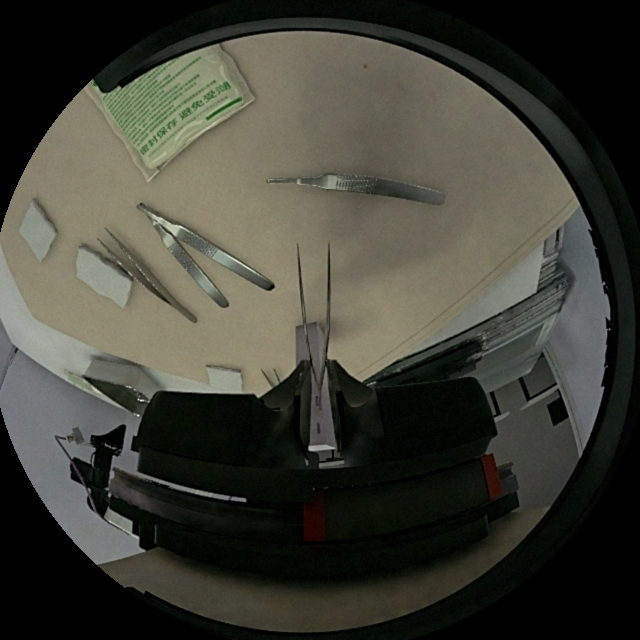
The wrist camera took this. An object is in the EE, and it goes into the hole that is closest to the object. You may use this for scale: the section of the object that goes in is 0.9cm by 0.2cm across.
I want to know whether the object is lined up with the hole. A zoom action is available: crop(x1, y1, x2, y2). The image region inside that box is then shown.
crop(260, 360, 360, 460)
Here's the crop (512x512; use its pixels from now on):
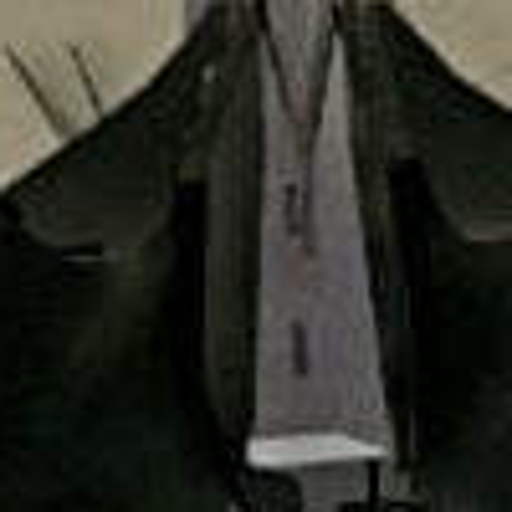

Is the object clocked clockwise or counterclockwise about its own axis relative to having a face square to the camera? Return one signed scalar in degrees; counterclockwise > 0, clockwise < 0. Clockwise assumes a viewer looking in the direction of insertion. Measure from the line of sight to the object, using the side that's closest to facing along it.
+2

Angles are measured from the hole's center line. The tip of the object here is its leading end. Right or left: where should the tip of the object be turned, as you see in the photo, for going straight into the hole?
right

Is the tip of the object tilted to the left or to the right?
The tip is tilted to the left.

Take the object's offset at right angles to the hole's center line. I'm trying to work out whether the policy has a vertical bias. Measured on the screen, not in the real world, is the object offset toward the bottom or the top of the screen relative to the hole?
Bottom
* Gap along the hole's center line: 1.4 mm
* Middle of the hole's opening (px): x=291, y=211
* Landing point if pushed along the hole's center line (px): x=311, y=247

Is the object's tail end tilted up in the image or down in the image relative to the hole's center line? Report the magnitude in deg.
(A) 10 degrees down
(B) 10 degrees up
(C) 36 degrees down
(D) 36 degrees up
B

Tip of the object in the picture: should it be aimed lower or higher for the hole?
higher
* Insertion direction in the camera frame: [0.28, 0.59, 0.76]
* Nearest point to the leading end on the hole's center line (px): x=288, y=209
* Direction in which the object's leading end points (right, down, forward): [0.02, 0.75, 0.67]
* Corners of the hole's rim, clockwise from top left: x=281, y=185, x=297, y=183, x=300, y=237, x=284, y=240
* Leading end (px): x=308, y=245
